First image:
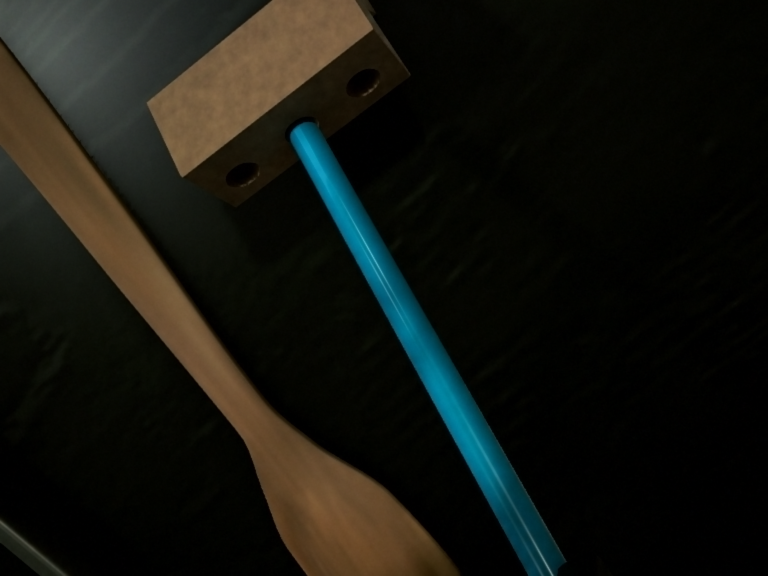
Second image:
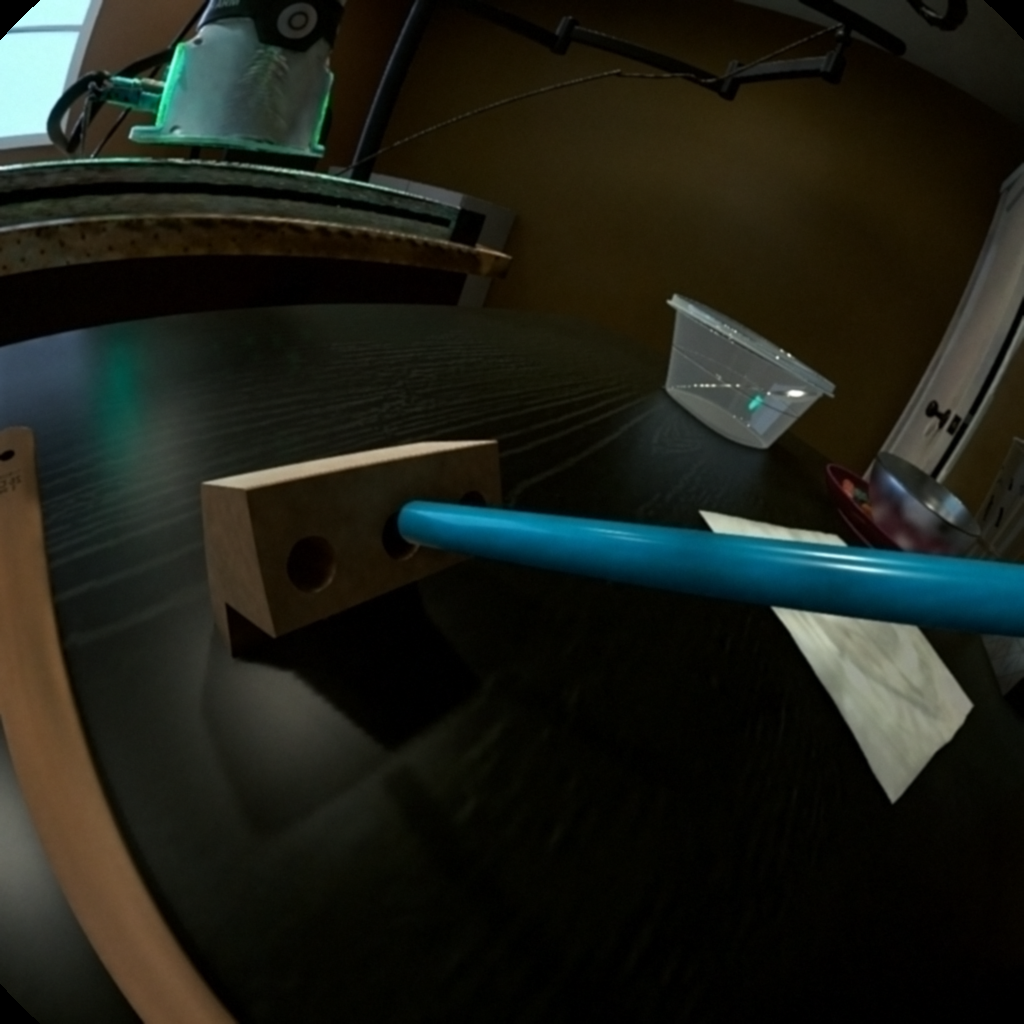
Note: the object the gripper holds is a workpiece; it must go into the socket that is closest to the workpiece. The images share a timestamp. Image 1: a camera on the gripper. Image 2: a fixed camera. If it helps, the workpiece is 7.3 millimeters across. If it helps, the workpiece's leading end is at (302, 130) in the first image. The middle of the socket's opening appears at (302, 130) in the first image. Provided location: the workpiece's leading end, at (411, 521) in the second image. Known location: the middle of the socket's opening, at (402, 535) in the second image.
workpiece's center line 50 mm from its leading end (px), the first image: (398, 301)
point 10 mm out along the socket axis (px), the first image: (319, 160)
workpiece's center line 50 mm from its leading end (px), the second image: (704, 563)
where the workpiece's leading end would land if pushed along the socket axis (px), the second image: (403, 520)
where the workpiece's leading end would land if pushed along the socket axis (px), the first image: (298, 124)
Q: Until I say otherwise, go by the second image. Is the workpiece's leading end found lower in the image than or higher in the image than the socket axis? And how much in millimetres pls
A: higher, 3 mm
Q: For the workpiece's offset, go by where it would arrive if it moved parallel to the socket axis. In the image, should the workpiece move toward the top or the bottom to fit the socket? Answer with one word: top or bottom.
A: bottom
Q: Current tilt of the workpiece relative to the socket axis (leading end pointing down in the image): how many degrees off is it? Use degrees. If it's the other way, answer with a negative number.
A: 0
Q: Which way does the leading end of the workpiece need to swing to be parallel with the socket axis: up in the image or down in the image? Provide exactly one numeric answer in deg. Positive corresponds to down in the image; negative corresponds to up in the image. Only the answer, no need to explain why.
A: 0
